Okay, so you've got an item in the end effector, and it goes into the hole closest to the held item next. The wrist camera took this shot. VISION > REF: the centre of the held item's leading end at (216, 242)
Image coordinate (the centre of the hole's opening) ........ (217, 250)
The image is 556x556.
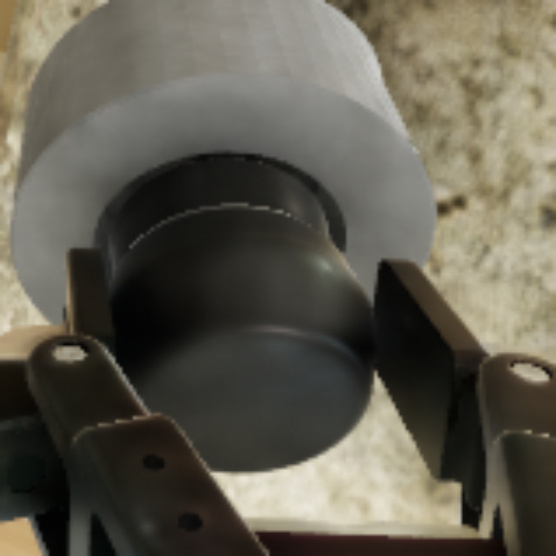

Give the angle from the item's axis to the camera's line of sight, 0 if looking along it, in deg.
44
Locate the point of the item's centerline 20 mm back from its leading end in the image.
(229, 312)
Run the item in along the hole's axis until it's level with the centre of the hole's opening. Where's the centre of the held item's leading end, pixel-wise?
(215, 233)
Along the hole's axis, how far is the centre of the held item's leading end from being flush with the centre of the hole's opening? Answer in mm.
2.8 mm
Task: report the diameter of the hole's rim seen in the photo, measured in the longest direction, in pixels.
254
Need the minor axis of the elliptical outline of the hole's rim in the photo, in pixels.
179
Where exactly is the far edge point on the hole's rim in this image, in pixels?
(230, 332)
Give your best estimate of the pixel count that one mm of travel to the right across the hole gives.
4.5
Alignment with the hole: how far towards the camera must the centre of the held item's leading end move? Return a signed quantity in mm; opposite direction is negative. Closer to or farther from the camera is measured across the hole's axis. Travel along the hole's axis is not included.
-5.2
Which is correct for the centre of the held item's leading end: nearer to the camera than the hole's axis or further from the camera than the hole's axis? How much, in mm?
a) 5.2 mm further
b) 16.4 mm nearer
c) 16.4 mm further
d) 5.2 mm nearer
d
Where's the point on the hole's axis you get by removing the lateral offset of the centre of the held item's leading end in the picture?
(218, 259)
